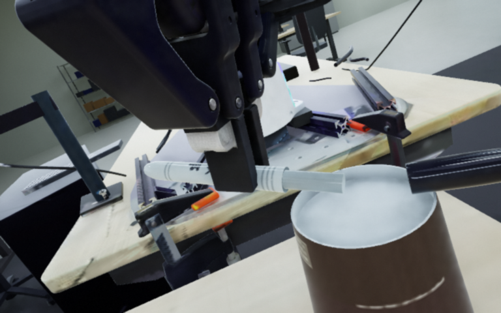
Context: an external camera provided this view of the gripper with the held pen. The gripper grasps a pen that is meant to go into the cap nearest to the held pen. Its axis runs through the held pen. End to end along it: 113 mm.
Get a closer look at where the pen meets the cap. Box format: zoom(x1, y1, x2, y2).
zoom(240, 80, 430, 270)
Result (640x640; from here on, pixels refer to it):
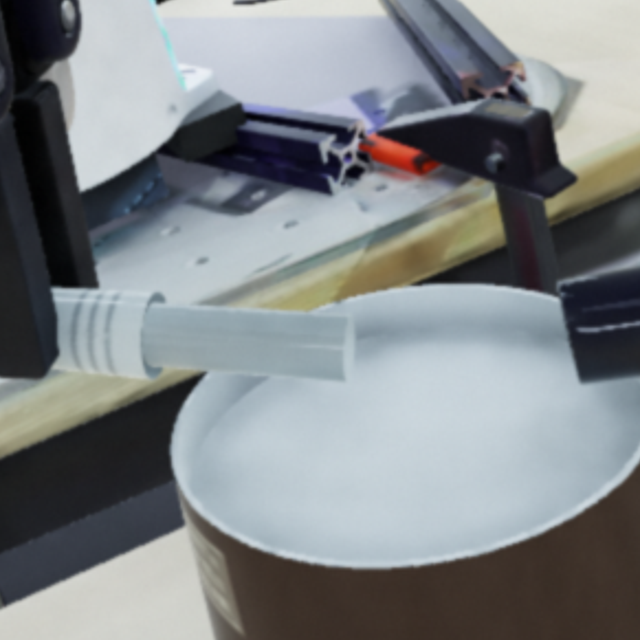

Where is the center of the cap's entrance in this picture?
(567, 332)

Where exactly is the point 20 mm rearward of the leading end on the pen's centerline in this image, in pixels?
(200, 337)

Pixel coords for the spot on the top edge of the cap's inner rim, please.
(557, 290)

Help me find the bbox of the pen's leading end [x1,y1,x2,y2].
[343, 314, 355, 382]

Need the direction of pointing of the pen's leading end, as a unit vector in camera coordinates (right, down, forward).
[0.90, 0.04, -0.43]

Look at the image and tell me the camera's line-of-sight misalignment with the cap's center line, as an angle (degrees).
89

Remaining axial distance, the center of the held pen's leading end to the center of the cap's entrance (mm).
25 mm

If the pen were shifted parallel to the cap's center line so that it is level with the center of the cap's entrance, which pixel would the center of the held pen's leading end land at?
(563, 314)

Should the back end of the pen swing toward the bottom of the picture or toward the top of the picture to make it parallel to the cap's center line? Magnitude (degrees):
13° down
